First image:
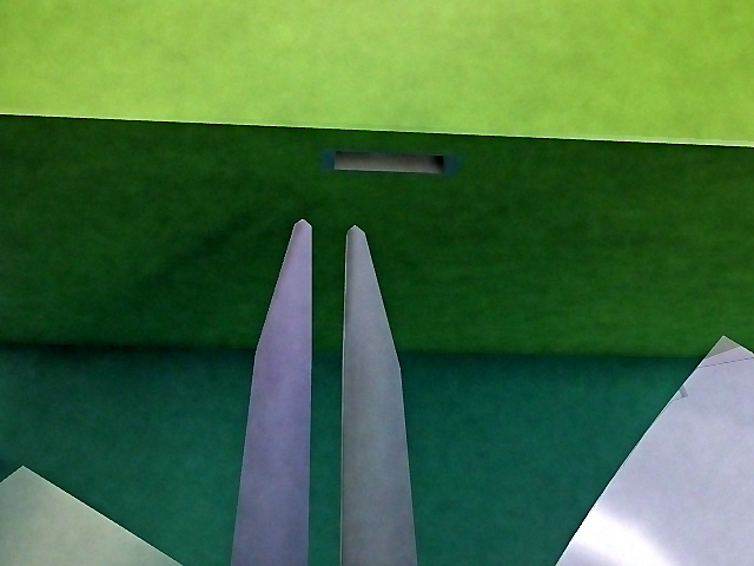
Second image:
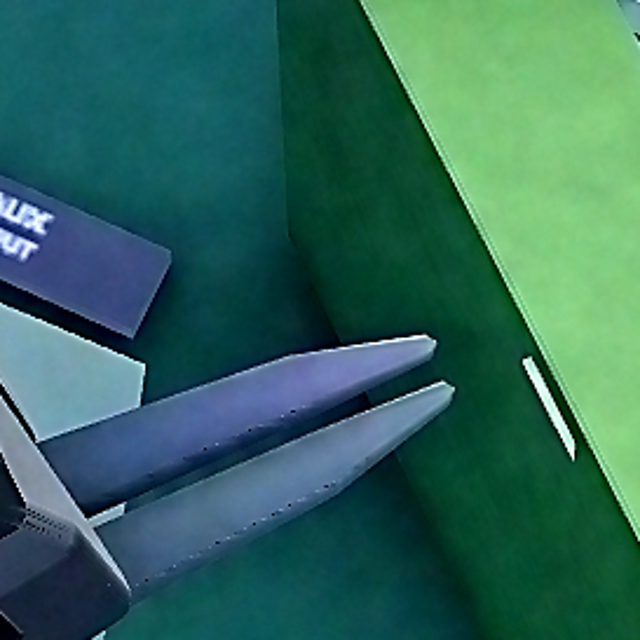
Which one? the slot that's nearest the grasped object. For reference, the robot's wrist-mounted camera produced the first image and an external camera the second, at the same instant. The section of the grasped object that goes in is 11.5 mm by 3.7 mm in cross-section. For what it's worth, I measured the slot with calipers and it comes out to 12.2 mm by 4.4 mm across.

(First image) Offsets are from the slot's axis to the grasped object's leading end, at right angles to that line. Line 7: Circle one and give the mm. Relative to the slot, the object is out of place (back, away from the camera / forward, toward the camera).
Forward, toward the camera, 3 mm

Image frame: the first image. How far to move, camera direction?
3 mm away from the camera.

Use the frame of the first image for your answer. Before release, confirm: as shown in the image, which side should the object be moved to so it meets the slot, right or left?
Right

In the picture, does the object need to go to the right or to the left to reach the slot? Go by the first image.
It needs to go to the right.

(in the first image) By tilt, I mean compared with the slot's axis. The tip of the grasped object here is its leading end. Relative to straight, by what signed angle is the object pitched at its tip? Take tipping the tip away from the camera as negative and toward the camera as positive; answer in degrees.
+3.7°
